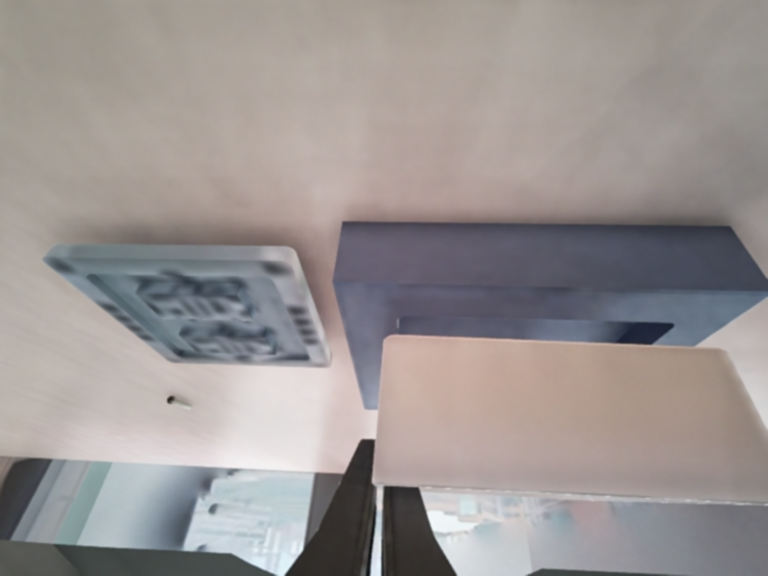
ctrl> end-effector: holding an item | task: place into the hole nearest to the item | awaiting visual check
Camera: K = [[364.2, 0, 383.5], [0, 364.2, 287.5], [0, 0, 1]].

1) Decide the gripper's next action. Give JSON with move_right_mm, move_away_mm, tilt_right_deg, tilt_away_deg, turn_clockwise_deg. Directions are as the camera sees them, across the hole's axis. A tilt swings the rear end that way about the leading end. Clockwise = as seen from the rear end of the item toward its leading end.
{"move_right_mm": -0.5, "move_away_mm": 23.6, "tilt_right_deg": 1, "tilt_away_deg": -6, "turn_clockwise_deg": -2}
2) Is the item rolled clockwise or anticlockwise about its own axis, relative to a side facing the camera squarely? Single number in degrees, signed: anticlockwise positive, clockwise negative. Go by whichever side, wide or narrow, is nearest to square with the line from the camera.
-17.8
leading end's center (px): (506, 385)
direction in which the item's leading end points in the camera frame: [0.04, -0.87, 0.49]
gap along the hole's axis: 1.40 cm
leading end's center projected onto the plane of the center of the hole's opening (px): (500, 347)
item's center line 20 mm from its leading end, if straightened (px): (515, 447)
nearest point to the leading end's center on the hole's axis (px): (508, 406)
